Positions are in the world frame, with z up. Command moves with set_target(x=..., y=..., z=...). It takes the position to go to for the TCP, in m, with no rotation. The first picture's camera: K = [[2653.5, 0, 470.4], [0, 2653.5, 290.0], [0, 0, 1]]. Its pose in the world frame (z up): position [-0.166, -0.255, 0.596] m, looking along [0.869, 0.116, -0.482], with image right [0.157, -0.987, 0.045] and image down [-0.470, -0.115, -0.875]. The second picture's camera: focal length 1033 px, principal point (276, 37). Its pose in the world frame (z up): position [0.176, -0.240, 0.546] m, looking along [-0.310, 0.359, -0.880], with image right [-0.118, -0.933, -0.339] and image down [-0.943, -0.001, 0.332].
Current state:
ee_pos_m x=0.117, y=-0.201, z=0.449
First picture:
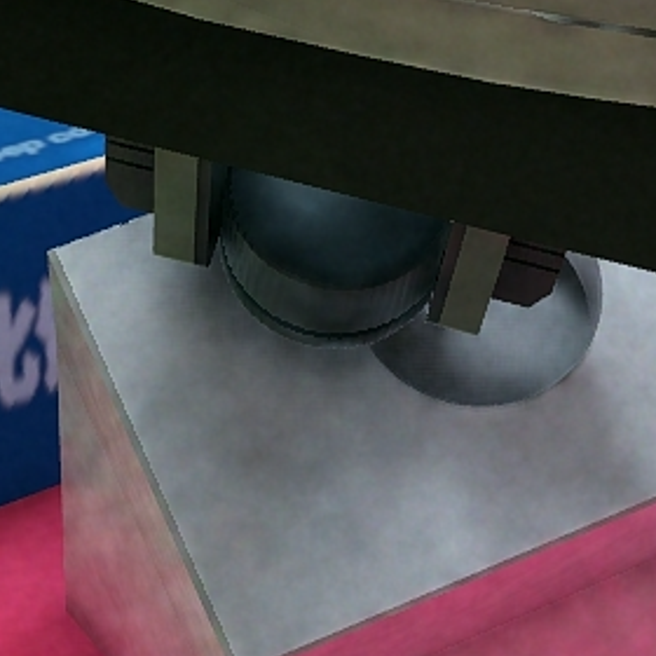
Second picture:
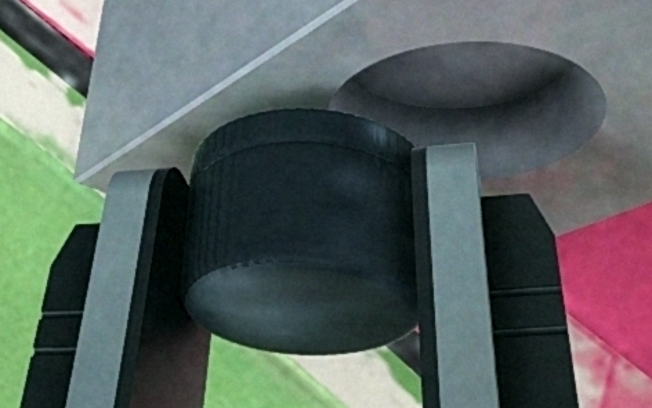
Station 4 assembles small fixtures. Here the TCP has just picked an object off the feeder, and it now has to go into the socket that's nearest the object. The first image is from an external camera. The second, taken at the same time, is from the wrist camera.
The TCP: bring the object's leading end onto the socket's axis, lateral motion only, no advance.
set_target(x=0.119, y=-0.220, z=0.447)
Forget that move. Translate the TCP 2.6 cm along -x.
set_target(x=0.091, y=-0.201, z=0.449)
